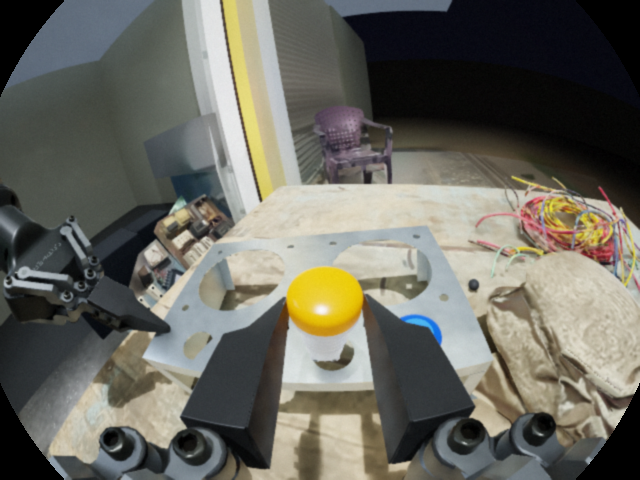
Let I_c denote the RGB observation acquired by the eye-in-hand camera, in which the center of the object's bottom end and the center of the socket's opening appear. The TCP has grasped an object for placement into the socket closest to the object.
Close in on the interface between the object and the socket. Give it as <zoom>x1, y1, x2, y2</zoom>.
<zoom>260, 250, 410, 400</zoom>
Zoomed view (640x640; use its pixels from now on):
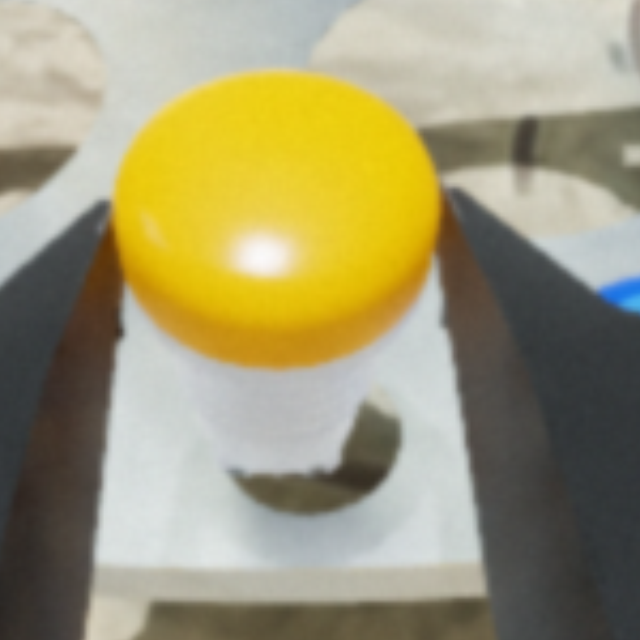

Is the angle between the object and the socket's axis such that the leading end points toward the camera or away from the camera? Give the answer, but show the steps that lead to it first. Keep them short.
If it were straight, the object would be seen about 32° from end-on
It's seen about 26° from end-on
Its upper end leans 32 - 26 = 6° toward the camera, so its leading end points away from the camera
Answer: away

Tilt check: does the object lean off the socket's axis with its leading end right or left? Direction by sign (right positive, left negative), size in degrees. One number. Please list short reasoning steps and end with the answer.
Leading end at (276, 436)
50 mm back along its center line: (276, 164)
If it were straight, that would be at (200, 127)
The difference has a component of 65.9 px right
At about 12.27 px/mm, that's 65.9 / 12.27 = 5.4 mm
Its upper end leans asin(5.4 / 50) = 6° that way, so its leading end points left
Answer: -6

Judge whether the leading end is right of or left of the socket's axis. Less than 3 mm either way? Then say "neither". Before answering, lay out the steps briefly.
Leading end at (276, 436), socket at (311, 436)
Gap along the axis ≈ 2.2 mm
Pushed straight in, it lands at (278, 445)
Its miss has a component of 34.0 px left
Scale that way ≈ 8.43 px/mm
Offset = 34.0 / 8.43 = 4.0 mm
Answer: left

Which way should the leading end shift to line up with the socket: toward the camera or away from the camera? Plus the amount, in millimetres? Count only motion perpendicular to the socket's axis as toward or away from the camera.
away, 0.3 mm
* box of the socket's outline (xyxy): [222, 364, 402, 515]
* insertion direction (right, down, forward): [0.14, 0.84, 0.53]
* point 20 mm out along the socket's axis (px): (292, 341)
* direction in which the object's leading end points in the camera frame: [0.02, 0.79, 0.61]
